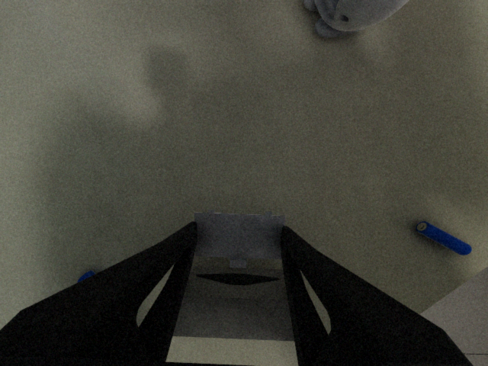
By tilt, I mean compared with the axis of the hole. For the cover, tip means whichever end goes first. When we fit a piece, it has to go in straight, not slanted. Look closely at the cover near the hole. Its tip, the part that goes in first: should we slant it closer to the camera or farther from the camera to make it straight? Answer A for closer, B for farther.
B

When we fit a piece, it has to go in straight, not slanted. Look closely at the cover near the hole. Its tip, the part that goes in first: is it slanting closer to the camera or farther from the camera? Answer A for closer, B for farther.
A

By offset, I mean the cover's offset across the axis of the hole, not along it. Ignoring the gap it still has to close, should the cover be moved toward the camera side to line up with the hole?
No

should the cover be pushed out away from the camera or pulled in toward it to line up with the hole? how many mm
pushed out away from the camera, 10.1 mm
